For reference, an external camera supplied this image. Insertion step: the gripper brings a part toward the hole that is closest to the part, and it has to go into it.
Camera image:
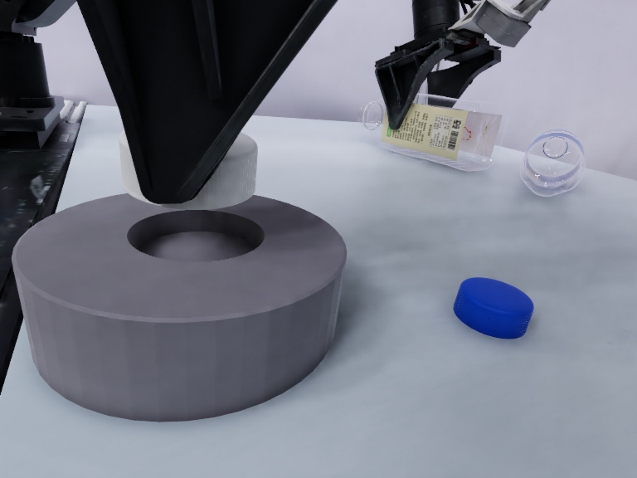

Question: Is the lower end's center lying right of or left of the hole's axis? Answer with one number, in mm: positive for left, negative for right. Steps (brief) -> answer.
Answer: Lower end at x=192, y=183, hole at x=199, y=232
Gap along the axis ≈ 17.9 mm
Pushed straight in, it lands at x=192, y=231
Its miss has a component of 6.4 px left
Scale that way ≈ 2.92 px/mm
Offset = 6.4 / 2.92 = 2.2 mm
Final answer: 2.2

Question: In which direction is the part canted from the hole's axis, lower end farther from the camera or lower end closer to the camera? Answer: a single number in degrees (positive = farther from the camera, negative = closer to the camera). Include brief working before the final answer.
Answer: If it were straight, the part would be seen about 74° from end-on
It's seen about 68° from end-on
Its back end leans 74 - 68 = 6° closer to the camera, so its lower end points farther from the camera
Final answer: 6

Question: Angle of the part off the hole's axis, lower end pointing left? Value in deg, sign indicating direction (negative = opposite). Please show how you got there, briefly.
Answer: Lower end at x=192, y=183
10 mm back along its center line: x=192, y=154
If it were straight, that would be at x=191, y=153
The difference has a component of 0.3 px right
At about 3.19 px/mm, that's 0.3 / 3.19 = 0.1 mm
Its back end leans asin(0.1 / 10) = 1° that way, so its lower end points left
Final answer: 1

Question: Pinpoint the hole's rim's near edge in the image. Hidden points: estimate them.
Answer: x=200, y=261

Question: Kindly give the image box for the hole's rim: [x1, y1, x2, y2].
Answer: [127, 209, 264, 261]

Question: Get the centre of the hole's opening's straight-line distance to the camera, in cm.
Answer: 14.6 cm

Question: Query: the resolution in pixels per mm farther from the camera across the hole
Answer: 1.1

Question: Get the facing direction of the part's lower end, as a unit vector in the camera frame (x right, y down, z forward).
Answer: [-0.15, 0.87, 0.47]
